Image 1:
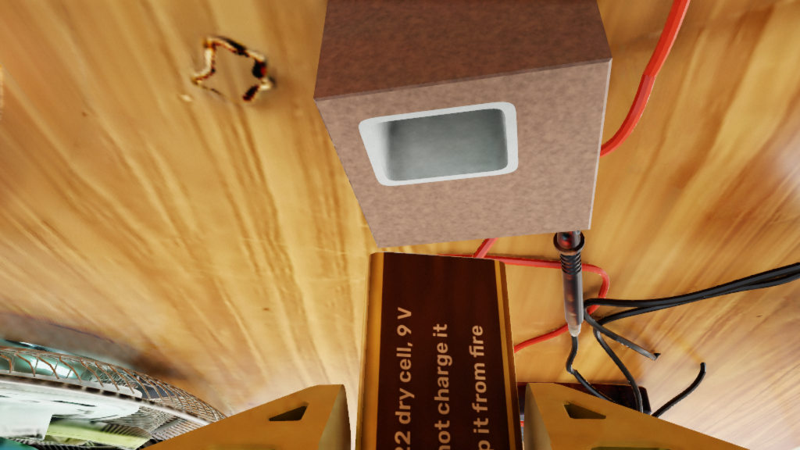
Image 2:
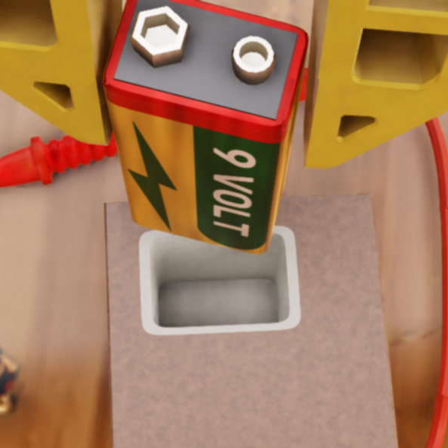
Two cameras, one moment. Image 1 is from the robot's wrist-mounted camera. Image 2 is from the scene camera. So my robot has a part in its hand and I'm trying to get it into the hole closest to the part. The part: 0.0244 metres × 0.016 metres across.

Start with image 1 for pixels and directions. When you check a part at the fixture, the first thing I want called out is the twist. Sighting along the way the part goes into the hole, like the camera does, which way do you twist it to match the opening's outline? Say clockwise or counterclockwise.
counterclockwise

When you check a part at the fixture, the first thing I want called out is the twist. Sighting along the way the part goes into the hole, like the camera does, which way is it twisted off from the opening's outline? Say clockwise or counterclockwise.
clockwise

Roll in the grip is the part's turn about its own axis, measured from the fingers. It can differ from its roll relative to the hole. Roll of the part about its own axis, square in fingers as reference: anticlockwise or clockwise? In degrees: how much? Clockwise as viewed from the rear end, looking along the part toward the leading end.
10 degrees clockwise

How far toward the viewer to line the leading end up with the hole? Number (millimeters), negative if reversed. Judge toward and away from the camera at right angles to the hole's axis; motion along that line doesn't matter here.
-3

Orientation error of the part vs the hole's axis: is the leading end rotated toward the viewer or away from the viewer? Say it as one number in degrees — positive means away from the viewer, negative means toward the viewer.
-1
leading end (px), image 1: (432, 274)
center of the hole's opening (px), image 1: (441, 147)
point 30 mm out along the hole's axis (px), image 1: (444, 265)
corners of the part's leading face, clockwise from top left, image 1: (368, 247), (508, 257), (487, 297), (363, 289)
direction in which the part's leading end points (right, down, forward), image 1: [0.02, -0.83, 0.55]
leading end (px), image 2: (208, 200)
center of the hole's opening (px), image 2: (219, 279)
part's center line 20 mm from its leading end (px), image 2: (208, 147)
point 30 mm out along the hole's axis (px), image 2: (220, 222)
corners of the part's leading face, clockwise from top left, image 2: (152, 143), (286, 176), (266, 258), (128, 225)
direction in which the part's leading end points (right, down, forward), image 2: [-0.08, 0.21, 0.97]
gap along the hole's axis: 33 mm
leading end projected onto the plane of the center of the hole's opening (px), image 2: (209, 266)
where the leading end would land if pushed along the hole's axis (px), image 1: (430, 139)
